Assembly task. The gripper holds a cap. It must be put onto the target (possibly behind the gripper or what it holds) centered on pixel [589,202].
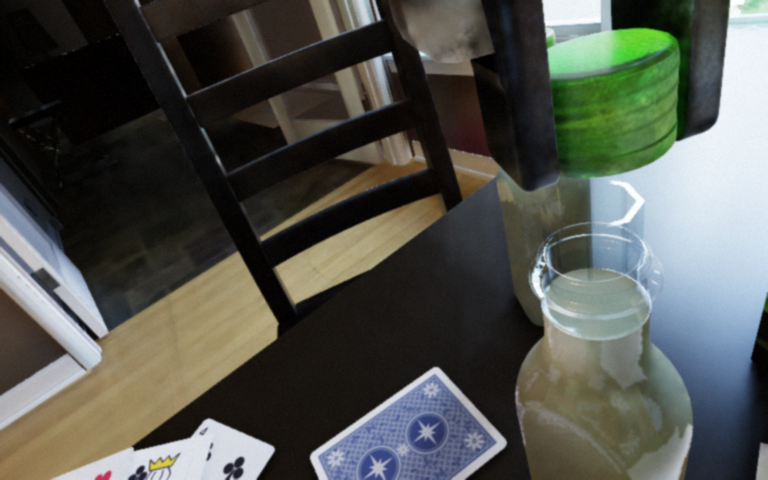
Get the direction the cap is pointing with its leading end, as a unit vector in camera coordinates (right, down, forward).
[0.30, 0.78, 0.54]
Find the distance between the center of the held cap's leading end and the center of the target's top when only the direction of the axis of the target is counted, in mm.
14.5 mm
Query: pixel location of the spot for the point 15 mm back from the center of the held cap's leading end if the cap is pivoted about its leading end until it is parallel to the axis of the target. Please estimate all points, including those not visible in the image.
[595, 67]
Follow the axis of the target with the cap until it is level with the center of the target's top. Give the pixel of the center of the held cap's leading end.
[598, 205]
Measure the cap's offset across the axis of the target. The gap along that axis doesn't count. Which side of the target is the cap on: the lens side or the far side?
the lens side
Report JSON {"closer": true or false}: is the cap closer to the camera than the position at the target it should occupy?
{"closer": true}
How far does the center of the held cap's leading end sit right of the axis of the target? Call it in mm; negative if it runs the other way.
1.8
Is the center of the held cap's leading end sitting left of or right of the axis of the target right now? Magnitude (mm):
right, 1.8 mm
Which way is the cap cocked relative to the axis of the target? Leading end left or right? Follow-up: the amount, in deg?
right, 1 deg
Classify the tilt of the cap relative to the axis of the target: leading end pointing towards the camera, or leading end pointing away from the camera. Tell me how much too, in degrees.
0 deg
